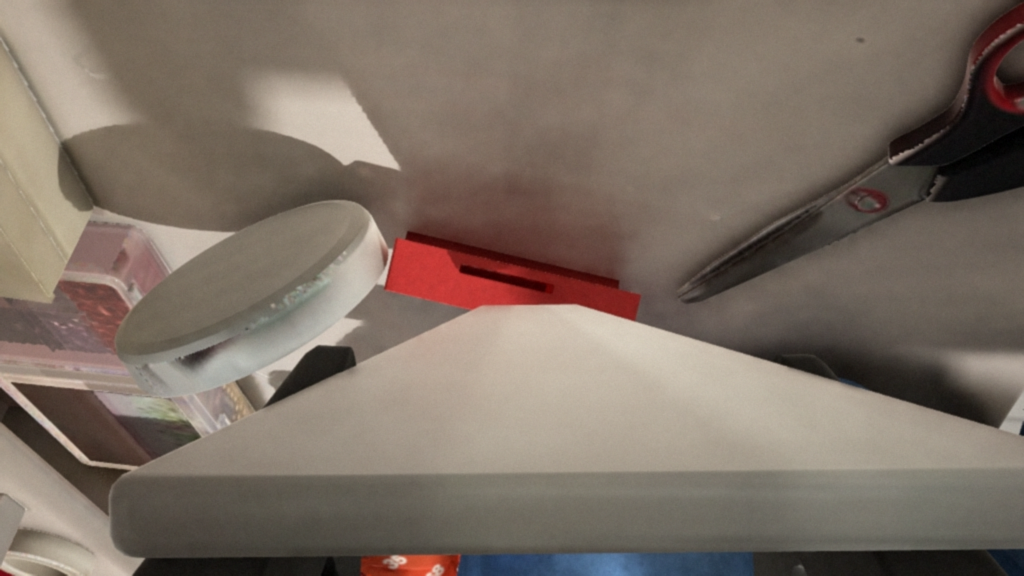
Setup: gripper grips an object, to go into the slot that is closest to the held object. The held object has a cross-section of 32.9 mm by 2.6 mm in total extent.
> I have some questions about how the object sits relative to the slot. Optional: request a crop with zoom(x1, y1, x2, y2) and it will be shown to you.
zoom(410, 170, 670, 430)
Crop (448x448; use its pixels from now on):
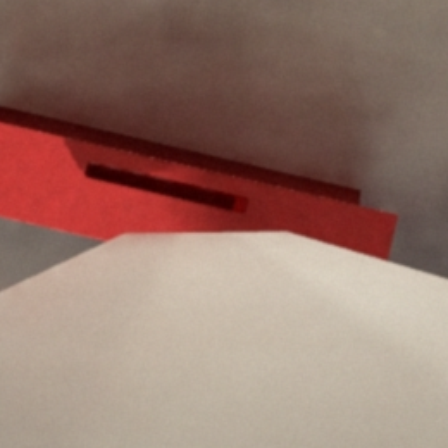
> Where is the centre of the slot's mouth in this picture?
(166, 187)
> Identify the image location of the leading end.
(205, 239)
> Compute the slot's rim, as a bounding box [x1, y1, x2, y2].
[83, 160, 249, 214]
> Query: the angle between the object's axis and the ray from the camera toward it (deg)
1
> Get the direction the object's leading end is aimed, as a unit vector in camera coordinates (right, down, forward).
[0.01, 0.00, 1.00]
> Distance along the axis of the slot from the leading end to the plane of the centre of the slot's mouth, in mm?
Hard to tell when looking along the axis: probably 0 to 33 mm. A side view would settle it.
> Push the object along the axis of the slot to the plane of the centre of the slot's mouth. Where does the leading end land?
(201, 237)
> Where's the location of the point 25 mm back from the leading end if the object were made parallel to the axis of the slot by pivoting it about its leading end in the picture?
(215, 243)
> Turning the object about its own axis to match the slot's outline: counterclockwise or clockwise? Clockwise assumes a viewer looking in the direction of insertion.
Clockwise
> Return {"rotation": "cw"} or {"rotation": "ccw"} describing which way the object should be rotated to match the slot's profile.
{"rotation": "cw"}
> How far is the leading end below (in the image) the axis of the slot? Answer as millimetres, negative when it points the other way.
+10.1
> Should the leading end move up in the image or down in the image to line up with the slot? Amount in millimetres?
10.1 mm up
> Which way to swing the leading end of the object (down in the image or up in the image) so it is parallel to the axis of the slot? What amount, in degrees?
0 degrees
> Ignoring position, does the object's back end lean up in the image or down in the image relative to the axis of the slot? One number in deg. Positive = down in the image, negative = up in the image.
0
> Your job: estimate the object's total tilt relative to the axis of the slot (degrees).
3
